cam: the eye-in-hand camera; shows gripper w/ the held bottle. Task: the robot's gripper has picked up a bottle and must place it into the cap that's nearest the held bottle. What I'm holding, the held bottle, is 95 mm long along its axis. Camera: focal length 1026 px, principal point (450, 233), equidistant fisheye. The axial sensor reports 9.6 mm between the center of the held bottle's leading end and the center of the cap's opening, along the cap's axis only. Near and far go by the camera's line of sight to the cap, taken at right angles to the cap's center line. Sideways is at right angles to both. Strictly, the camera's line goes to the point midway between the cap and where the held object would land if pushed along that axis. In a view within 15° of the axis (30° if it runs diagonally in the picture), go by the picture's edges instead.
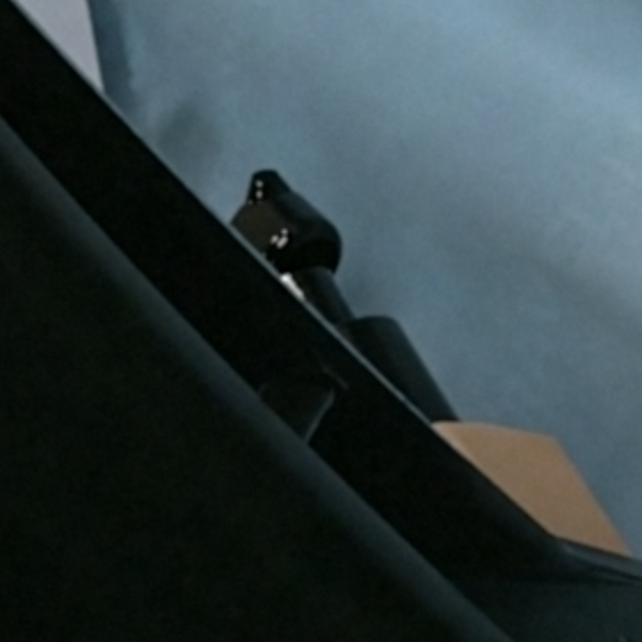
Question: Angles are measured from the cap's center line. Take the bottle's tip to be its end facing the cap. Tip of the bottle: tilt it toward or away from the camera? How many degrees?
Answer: Away, 11°
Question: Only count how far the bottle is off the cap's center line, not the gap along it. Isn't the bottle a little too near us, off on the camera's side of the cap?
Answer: Yes
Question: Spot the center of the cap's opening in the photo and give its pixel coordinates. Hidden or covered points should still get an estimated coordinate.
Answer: (307, 271)
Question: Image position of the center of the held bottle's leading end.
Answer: (292, 294)
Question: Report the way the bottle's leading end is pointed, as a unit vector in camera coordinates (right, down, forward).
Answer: [-0.51, -0.75, 0.42]
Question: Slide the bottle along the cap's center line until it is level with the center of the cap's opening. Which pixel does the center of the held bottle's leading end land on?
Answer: (253, 254)
